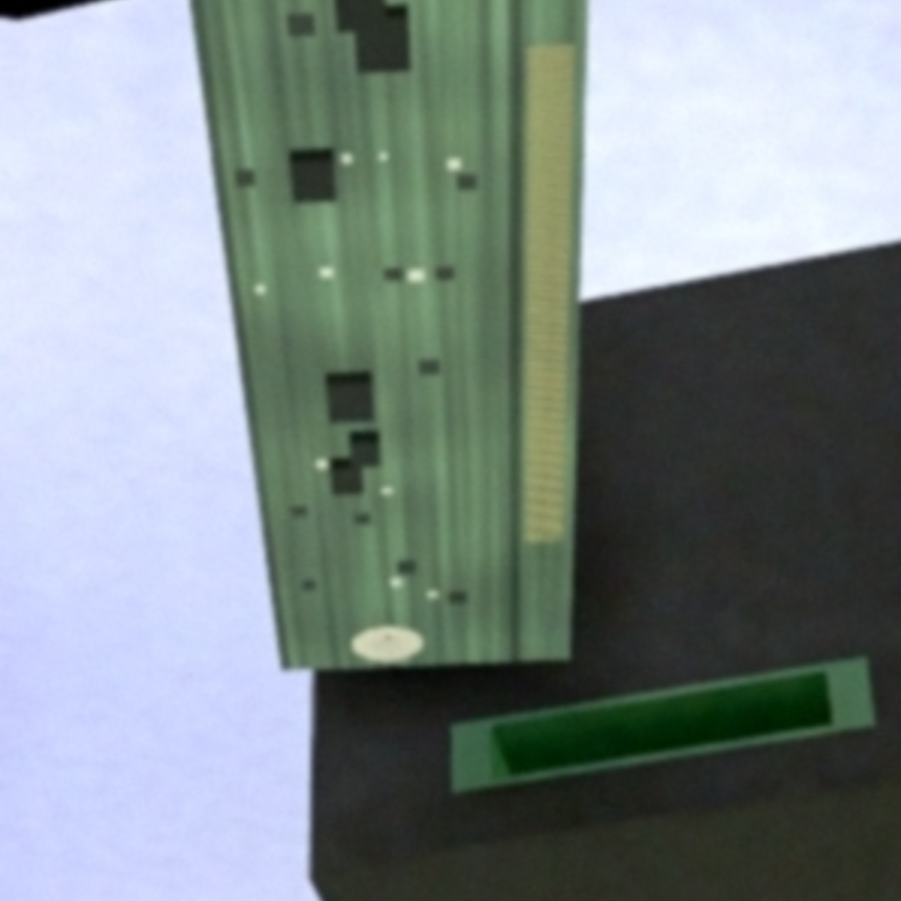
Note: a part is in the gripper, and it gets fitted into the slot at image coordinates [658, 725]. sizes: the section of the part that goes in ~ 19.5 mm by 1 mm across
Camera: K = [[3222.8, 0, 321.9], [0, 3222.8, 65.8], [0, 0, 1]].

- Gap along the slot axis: 4 mm
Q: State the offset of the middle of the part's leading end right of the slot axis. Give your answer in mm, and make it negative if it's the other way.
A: -13
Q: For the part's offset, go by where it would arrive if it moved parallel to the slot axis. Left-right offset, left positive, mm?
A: 13 mm
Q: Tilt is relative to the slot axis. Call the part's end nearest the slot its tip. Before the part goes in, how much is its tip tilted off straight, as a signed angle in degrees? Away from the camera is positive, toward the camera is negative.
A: +15°
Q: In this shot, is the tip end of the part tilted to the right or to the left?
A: It's tilted to the left.
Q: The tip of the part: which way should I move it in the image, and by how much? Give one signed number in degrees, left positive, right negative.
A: -9°
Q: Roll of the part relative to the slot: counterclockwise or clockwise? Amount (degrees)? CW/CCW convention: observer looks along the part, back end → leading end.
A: 0°
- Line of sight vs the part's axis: 26°
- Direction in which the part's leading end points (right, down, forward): [0.05, 0.59, 0.81]
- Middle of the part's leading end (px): [424, 658]
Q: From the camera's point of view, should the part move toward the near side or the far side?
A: Toward the near side.
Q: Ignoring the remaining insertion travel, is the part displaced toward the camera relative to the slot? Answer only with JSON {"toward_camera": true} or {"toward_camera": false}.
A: {"toward_camera": false}
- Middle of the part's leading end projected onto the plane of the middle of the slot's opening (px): [438, 689]
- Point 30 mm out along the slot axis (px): [554, 432]
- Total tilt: 18°
